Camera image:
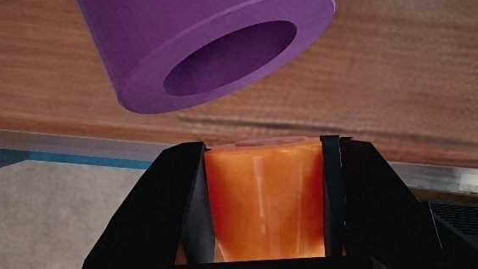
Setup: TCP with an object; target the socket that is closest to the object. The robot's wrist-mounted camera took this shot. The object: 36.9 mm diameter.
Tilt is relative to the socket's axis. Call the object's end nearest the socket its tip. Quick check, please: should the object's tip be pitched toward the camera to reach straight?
No
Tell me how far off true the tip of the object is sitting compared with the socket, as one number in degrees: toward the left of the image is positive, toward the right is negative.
-21°
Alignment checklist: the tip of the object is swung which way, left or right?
right
